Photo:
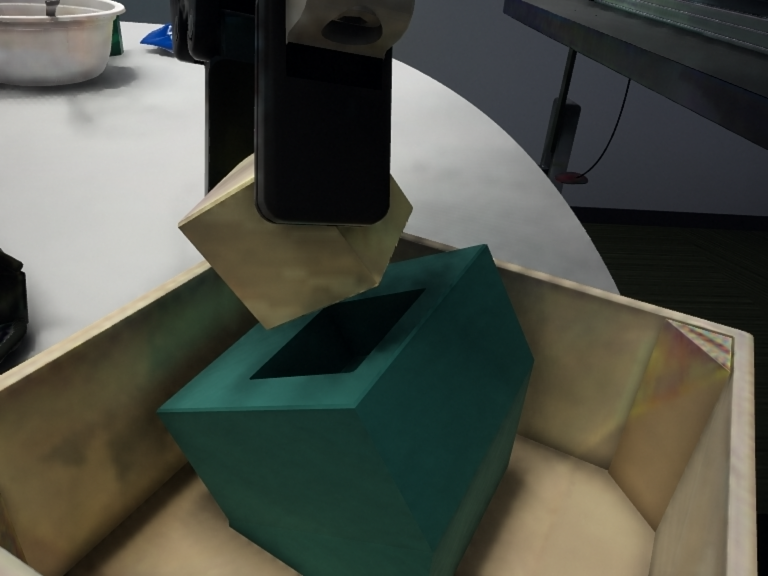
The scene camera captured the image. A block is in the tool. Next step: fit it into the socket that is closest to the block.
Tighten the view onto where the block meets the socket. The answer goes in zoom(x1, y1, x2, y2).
zoom(140, 40, 570, 470)
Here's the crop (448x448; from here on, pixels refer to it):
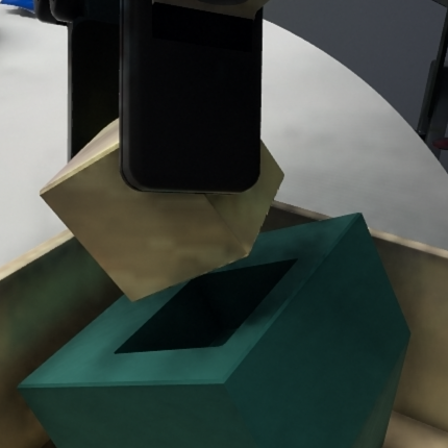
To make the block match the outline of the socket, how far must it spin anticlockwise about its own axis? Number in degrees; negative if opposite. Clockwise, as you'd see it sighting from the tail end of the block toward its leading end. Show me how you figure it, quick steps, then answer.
Across its leading end, its midline runs from (159, 261) to (270, 211)
Matched to the socket, that would run from (165, 253) to (265, 220)
So it's rolled about 11° anticlockwise
Answer: -11
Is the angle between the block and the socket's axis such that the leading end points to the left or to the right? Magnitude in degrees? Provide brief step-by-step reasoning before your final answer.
Leading end at (211, 238)
10 mm back along its center line: (182, 199)
If it were straight, that would be at (189, 193)
The difference has a component of 9.0 px to the left
At about 5.14 px/mm, that's 9.0 / 5.14 = 1.8 mm
Its tail end leans asin(1.8 / 10) = 10° that way, so its leading end points to the right
Answer: 10 deg right
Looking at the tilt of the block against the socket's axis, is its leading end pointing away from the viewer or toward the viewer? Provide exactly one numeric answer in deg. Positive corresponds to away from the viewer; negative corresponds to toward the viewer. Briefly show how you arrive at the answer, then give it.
If it were straight, the block would be seen about 75° from end-on
It's seen about 71° from end-on
Its tail end leans 75 - 71 = 4° toward the viewer, so its leading end points away from the viewer
Answer: 4
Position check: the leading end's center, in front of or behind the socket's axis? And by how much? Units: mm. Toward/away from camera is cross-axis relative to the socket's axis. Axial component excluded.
6.3 mm in front
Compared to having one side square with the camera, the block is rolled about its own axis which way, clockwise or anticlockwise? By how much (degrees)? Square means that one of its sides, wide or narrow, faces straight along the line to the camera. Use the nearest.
36 deg clockwise
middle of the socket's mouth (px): (206, 305)
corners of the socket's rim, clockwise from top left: (111, 354), (195, 275), (299, 257), (222, 346)
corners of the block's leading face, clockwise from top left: (183, 224), (287, 174), (250, 256), (131, 305)
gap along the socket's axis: 14.7 mm
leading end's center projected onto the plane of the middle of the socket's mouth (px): (242, 299)
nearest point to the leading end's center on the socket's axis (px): (176, 247)
